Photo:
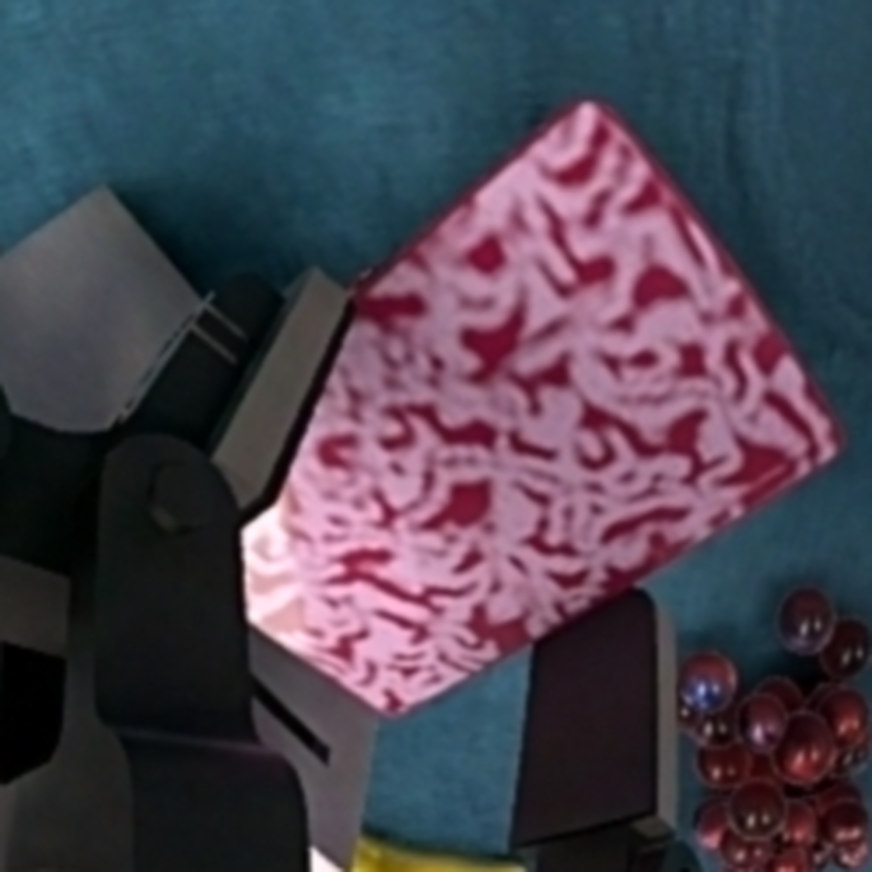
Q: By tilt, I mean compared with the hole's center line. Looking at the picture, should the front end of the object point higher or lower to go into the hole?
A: higher

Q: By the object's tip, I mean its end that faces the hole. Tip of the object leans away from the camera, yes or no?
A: Yes

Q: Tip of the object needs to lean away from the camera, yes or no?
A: No
